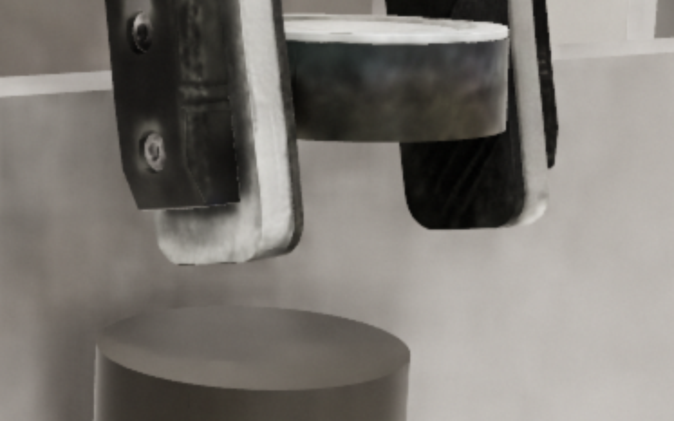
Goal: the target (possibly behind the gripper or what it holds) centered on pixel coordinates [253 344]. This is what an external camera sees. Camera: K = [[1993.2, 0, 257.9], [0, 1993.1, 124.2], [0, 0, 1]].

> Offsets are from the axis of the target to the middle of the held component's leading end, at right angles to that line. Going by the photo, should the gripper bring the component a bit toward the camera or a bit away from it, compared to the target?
A bit toward the camera, 8.3 mm.
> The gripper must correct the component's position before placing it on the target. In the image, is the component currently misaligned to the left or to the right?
To the right
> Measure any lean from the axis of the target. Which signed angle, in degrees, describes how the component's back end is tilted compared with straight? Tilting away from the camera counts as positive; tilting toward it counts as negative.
+2°
